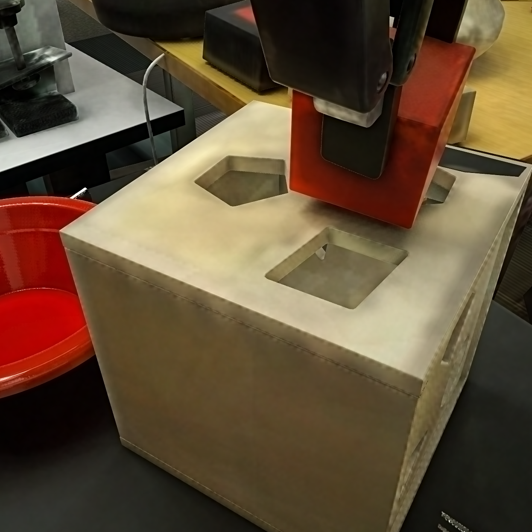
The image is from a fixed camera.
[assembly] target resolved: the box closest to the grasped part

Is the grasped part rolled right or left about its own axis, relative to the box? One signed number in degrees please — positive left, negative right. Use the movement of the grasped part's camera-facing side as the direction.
-6.0
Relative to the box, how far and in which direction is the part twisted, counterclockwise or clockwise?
It's twisted 6.0° counterclockwise.
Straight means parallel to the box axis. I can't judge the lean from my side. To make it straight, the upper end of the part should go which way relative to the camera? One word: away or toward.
away
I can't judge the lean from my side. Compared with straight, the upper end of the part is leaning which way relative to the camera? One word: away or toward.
toward
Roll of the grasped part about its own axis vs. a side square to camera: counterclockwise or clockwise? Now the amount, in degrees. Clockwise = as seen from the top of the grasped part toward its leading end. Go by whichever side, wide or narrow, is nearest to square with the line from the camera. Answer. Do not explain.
11.9° clockwise
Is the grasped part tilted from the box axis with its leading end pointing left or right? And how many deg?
2.1° left
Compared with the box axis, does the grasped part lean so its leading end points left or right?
Left
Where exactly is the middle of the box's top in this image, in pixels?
x=311, y=194
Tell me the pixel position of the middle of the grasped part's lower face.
x=368, y=169
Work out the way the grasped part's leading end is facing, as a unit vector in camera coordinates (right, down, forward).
[0.02, 0.58, 0.81]
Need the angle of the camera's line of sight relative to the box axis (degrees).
58.0
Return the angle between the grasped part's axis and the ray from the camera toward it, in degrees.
45.9
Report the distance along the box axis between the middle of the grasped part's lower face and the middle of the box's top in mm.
11.2 mm
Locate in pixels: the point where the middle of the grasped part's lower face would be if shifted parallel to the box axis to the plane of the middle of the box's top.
x=365, y=194
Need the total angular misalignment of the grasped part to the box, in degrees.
15.1
